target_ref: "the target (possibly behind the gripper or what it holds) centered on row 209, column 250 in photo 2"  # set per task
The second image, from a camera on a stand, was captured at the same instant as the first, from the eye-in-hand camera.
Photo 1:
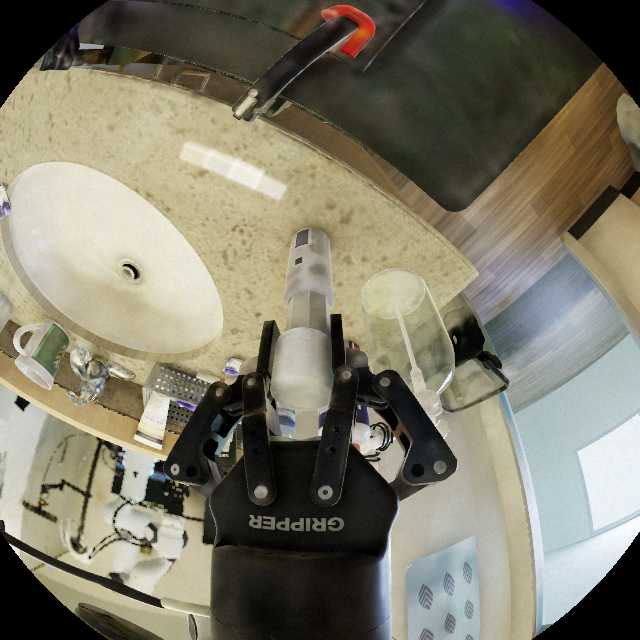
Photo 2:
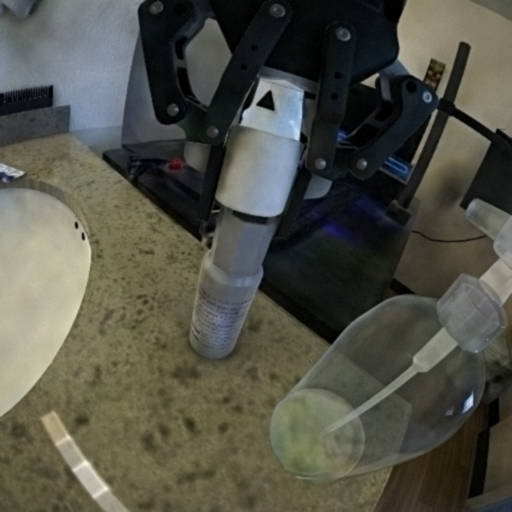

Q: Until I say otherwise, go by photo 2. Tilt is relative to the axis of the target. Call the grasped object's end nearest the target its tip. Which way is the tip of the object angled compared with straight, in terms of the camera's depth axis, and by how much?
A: Toward the camera, 7°
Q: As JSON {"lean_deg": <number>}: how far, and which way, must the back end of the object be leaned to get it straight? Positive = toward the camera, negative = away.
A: {"lean_deg": 7}
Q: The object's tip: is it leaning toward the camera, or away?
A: toward
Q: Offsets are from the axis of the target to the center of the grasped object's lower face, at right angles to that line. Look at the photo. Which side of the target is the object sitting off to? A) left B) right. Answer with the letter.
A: A
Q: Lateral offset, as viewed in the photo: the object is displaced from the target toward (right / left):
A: Left
